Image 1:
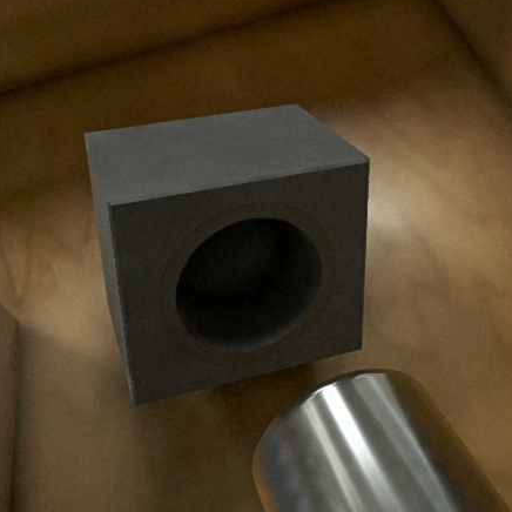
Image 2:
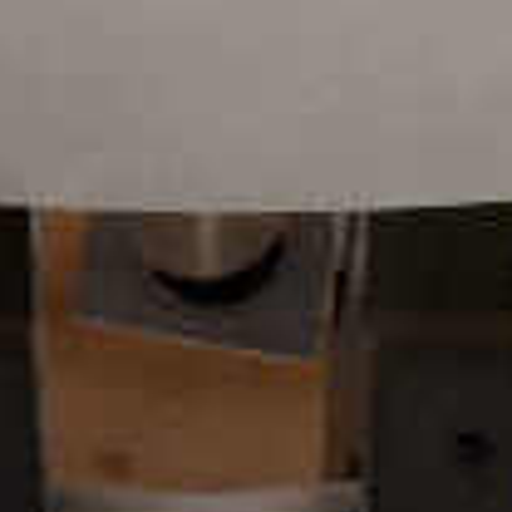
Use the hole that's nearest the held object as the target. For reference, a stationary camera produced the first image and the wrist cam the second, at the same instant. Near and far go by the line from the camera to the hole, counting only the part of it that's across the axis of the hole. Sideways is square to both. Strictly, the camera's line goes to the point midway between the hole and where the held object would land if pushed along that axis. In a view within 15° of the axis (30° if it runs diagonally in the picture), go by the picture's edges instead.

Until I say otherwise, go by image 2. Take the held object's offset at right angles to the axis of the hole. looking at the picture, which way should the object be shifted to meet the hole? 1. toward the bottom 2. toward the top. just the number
1

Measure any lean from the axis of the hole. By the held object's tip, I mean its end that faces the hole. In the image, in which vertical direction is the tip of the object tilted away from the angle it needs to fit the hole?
Down

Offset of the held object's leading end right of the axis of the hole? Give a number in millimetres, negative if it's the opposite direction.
-0.7

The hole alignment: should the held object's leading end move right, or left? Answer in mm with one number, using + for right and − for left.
0.7
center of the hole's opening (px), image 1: (251, 287)
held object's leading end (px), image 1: (337, 430)
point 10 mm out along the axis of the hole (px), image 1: (271, 319)
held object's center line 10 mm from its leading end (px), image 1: (373, 496)
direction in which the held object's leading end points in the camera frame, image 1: [-0.33, -0.52, 0.79]
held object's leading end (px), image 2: (201, 204)
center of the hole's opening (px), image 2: (211, 237)
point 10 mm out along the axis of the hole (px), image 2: (210, 235)
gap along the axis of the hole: 31.7 mm
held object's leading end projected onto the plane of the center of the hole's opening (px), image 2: (207, 216)
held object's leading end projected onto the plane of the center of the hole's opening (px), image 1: (259, 304)
